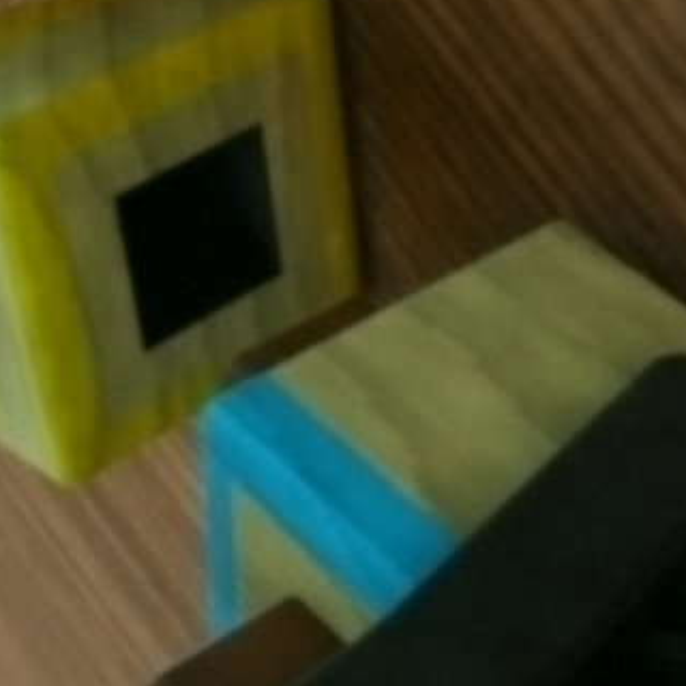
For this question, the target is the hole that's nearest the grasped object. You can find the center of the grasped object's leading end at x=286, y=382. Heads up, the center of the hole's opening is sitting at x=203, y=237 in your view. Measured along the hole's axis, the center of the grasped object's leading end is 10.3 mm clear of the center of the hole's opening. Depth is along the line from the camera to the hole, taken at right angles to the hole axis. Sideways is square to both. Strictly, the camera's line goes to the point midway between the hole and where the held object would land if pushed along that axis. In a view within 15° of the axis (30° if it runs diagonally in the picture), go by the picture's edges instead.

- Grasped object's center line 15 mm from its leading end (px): x=416, y=494
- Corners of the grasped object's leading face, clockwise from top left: x=208, y=352, x=358, y=276, x=356, y=408, x=215, y=486
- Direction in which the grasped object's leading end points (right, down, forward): [-0.68, -0.50, 0.53]
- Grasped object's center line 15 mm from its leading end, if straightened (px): x=427, y=463
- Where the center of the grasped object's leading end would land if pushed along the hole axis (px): x=198, y=331
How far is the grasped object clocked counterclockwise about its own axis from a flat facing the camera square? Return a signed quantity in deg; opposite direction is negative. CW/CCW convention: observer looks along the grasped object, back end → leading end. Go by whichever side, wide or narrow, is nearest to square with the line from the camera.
-33
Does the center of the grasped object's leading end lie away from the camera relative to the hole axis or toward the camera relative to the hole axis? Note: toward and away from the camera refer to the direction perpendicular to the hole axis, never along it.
Away
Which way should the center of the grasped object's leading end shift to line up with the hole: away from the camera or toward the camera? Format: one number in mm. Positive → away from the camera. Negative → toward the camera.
-4.7
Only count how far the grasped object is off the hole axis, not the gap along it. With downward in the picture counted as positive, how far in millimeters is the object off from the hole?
+6.5 mm
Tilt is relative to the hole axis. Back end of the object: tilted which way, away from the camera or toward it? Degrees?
Away from the camera, 4°
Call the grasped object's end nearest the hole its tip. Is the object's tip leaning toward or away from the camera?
It's leaning toward the camera.
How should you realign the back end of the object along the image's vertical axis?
Tilt it up
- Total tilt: 10°
